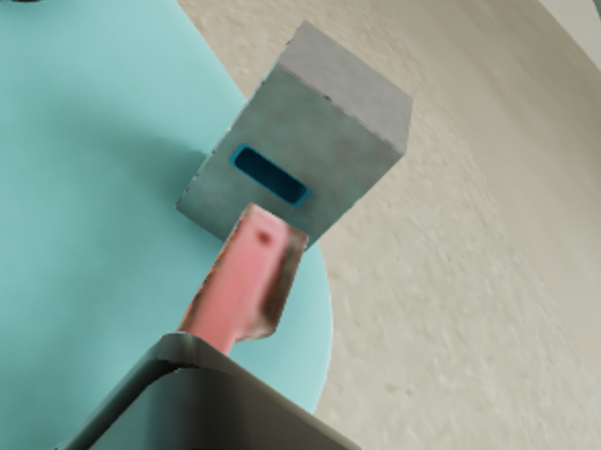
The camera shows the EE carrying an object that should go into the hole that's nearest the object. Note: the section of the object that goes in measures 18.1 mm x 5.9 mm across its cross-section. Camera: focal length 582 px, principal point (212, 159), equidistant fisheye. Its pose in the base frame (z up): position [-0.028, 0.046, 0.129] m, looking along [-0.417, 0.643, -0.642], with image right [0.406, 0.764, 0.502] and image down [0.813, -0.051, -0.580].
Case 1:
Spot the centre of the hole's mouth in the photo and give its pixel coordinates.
(270, 176)
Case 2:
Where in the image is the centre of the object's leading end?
(277, 221)
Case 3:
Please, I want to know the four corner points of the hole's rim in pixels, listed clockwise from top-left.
(245, 145), (309, 189), (293, 206), (231, 163)
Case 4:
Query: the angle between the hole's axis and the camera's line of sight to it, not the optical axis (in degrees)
39°
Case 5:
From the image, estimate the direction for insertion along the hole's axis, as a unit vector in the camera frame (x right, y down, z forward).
[0.35, -0.54, 0.76]
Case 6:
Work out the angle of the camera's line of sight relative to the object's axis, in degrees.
46°
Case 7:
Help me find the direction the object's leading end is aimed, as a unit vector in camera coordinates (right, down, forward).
[0.36, -0.59, 0.72]
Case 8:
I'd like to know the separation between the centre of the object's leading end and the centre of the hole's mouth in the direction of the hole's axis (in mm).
6.8 mm
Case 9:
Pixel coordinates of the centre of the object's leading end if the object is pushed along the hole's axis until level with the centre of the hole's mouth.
(284, 205)
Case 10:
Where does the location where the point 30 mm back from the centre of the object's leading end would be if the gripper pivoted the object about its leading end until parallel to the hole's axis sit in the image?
(239, 308)
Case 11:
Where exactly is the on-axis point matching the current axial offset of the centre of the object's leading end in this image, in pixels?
(262, 191)
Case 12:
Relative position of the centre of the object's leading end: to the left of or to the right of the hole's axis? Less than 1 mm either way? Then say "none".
right
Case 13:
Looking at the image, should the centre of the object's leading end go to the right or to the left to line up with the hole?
left
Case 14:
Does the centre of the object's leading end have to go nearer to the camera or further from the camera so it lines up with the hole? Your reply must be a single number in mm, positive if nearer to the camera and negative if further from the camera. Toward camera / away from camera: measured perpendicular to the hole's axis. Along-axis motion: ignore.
7.0
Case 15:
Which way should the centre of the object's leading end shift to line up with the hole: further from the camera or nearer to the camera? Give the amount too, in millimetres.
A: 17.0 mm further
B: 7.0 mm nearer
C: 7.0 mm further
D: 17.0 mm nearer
B
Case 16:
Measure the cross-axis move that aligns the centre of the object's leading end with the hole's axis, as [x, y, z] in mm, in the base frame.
[-6.4, -5.1, 4.8]
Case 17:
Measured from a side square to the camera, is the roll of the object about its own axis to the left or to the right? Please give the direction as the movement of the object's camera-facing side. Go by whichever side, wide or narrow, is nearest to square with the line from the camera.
right
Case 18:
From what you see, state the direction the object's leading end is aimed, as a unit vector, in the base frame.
[-0.64, 0.77, 0.06]
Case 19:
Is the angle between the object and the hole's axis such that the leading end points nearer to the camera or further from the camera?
nearer
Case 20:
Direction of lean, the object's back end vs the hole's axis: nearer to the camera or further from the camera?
further
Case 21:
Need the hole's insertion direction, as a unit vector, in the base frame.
[-0.62, 0.79, 0.00]
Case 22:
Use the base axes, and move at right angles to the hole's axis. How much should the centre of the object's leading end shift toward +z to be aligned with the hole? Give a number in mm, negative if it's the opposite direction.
4.8
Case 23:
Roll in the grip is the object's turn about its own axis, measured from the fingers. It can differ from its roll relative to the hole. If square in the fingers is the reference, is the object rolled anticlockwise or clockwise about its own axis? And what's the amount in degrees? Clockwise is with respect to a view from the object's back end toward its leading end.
anticlockwise, 8°
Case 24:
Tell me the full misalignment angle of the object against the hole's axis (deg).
4°
